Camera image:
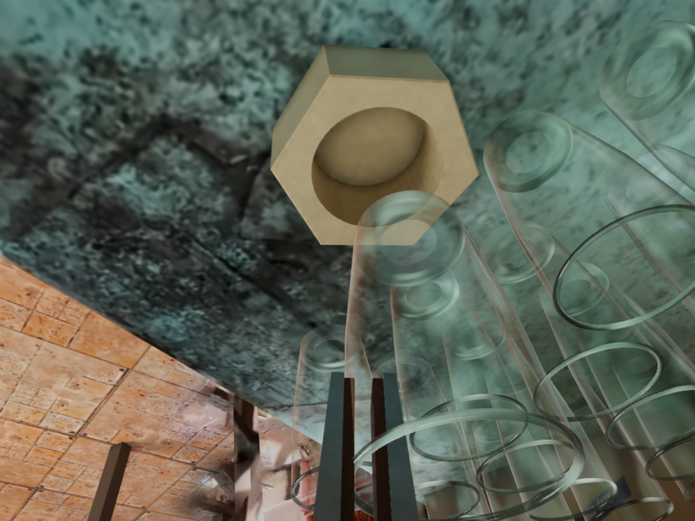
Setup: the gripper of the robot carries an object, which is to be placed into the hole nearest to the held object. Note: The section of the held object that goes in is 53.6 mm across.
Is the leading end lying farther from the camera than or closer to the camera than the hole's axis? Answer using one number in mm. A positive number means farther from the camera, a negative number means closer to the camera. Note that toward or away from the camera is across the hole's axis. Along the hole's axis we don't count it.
21
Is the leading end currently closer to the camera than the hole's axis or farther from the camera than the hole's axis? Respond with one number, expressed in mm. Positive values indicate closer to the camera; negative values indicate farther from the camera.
-21
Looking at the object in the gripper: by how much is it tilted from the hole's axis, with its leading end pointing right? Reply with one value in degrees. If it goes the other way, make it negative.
3
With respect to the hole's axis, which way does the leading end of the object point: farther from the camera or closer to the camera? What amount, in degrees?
Farther, 1°
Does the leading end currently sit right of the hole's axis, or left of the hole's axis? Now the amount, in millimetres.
Right, 4 mm
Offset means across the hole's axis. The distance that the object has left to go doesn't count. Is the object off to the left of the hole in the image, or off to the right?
It's off to the right.
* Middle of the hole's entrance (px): [378, 172]
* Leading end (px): [406, 235]
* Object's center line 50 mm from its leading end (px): [426, 319]
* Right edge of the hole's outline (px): [442, 150]
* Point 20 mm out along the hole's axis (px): [385, 196]
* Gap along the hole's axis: 22 mm
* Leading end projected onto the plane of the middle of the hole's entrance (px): [397, 207]
